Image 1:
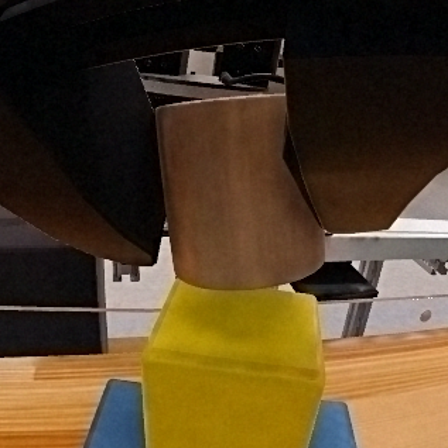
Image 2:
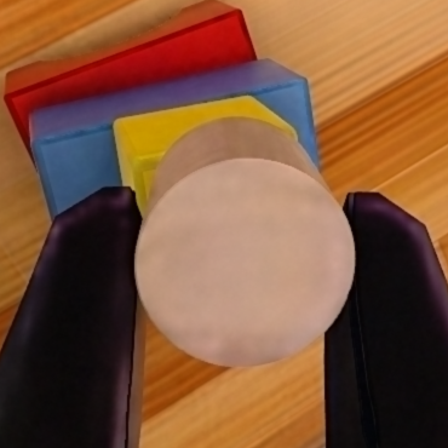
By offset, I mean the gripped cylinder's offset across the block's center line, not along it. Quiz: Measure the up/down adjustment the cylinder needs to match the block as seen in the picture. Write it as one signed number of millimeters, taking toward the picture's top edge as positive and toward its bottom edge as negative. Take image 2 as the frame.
-7.0 mm
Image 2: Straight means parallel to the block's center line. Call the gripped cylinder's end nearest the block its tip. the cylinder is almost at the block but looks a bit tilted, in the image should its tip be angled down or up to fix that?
its tip should be angled up.
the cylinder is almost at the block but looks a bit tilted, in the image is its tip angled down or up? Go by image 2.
its tip is angled down.
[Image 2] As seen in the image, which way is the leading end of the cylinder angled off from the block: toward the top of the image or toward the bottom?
bottom
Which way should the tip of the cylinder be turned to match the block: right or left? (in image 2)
Left
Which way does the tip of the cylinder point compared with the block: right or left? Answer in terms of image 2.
Right
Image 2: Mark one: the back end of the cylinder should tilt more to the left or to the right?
right
